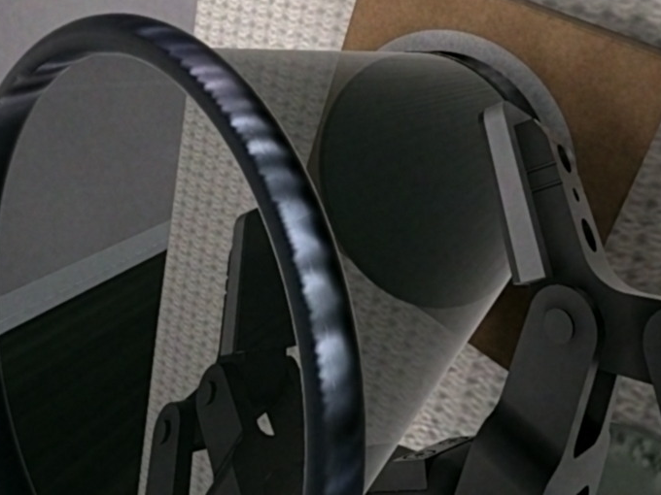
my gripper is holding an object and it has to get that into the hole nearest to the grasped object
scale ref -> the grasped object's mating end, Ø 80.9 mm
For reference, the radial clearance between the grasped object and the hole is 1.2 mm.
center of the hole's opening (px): (441, 159)
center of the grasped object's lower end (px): (420, 173)
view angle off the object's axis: 32°
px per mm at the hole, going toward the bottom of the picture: 2.6
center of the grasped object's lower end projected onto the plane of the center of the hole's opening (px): (448, 152)
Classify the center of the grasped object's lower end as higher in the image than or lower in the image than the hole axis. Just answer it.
higher
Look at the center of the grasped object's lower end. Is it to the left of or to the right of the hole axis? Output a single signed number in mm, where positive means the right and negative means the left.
3.0
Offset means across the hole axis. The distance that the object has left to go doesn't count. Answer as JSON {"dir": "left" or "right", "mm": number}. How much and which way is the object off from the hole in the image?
{"dir": "right", "mm": 3.0}
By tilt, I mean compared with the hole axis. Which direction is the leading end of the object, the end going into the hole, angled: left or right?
right
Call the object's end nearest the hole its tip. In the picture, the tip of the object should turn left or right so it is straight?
left
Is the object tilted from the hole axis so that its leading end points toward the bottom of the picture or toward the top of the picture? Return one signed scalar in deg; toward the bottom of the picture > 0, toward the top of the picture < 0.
5
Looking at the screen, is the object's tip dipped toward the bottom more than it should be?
Yes
